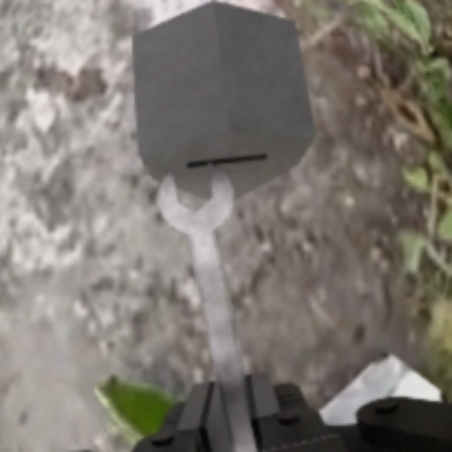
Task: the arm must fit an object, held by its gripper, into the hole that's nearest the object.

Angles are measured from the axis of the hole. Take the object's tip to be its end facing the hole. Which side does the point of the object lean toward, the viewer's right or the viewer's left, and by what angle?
The viewer's left, 4°
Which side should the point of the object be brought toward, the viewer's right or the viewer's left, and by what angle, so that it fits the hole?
The viewer's right, 4°
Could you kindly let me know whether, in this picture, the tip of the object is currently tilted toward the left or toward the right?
The tip is tilted toward the left.
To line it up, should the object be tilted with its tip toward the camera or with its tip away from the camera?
Tilt it 3° with its tip toward the camera.
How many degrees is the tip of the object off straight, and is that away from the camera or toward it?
3°, away from the camera
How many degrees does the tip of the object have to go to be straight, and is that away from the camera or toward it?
3°, toward the camera
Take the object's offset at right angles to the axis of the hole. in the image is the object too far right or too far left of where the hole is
too far left
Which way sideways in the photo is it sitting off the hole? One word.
left
